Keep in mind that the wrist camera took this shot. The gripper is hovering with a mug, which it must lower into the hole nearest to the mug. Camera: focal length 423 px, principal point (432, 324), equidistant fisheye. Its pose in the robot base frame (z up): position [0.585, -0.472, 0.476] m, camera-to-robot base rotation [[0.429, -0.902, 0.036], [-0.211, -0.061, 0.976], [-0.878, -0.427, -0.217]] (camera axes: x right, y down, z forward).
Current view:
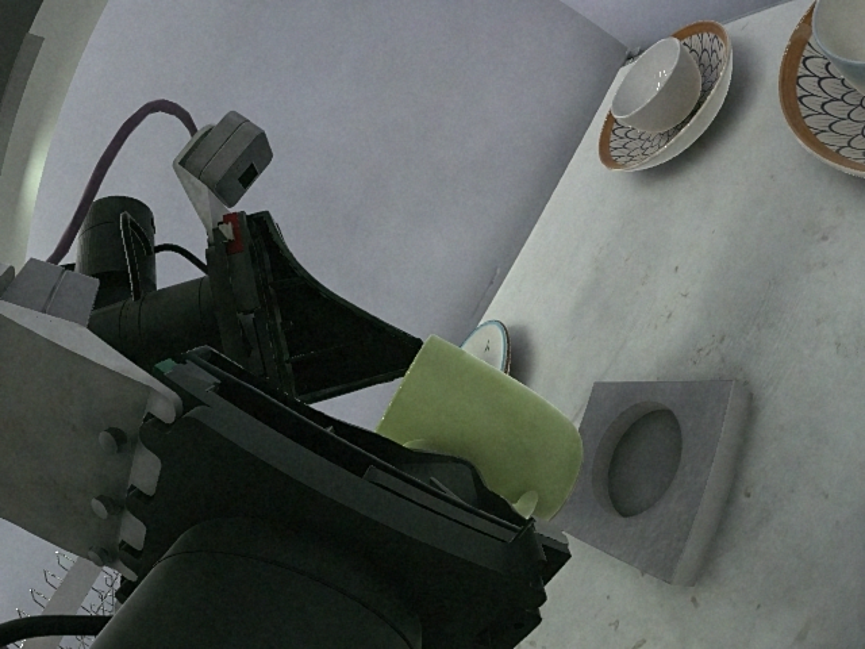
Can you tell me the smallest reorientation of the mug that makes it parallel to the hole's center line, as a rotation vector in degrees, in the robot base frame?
[15, -3, 0]

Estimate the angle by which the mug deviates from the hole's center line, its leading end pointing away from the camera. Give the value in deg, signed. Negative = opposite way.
-15

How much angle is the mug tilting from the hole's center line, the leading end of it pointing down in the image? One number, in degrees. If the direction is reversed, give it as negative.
5

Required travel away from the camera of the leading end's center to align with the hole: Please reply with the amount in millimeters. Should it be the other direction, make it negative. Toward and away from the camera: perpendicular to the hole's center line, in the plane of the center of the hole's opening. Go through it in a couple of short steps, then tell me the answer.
Leading end at (555, 482), hole at (633, 457)
Gap along the axis ≈ 42.1 mm
Pushed straight in, it lands at (606, 499)
Its miss has a component of 10.2 px away from the camera
Scale that way ≈ 1.09 px/mm
Offset = 10.2 / 1.09 = 9.4 mm
=> -9.4

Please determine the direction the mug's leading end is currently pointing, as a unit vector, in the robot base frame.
[-0.06, -0.26, -0.96]

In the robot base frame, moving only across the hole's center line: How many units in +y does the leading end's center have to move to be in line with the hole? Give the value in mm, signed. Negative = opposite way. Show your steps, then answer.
Move down in the image ≈ -29.4 mm, along [-0.99, -0.14, 0.00]
Move away from the camera ≈ -9.3 mm, along [-0.14, 0.99, 0.00]
y: -29.4 × -0.14 + -9.3 × 0.99 = -5.1 mm
=> -5.1

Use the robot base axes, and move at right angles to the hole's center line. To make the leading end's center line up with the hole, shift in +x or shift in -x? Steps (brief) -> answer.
Move down in the image ≈ -29.4 mm, along [-0.99, -0.14, 0.00]
Move away from the camera ≈ -9.3 mm, along [-0.14, 0.99, 0.00]
x: -29.4 × -0.99 + -9.3 × -0.14 = 30.4 mm
=> +x
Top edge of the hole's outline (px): (653, 401)
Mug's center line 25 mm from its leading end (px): (518, 464)
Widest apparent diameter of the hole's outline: 123 px
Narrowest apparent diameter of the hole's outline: 82 px
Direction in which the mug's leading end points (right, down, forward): [0.88, 0.48, -0.05]
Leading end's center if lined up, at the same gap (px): (584, 437)
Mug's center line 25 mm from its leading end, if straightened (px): (520, 470)
